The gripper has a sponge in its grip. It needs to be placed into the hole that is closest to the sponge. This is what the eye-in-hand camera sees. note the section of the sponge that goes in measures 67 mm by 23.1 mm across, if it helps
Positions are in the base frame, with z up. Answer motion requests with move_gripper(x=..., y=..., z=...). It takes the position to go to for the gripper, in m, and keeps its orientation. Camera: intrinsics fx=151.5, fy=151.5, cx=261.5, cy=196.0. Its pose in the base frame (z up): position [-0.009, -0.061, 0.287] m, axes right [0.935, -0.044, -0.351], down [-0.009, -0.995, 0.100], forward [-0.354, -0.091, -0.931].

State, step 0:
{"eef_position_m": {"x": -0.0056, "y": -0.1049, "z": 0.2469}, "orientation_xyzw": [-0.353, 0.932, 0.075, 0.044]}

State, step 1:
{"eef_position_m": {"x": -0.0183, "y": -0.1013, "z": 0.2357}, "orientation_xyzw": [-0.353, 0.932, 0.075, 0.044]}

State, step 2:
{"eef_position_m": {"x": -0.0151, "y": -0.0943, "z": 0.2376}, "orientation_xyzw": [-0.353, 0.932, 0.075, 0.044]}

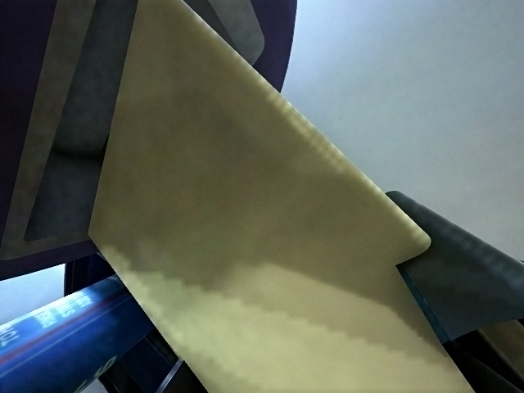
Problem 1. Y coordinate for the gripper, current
-0.0943
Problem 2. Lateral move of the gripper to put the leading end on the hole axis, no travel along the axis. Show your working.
Now at {"x": -0.0151, "y": -0.0943, "z": 0.2376}
Move by {"x": 0.0004, "y": 0.0004, "z": 0.0037}
x: -0.0151 + 0.0004 = -0.0147
y: -0.0943 + 0.0004 = -0.0939
z: 0.2376 + 0.0037 = 0.2413
So: move_gripper(x=-0.0147, y=-0.0939, z=0.2413)
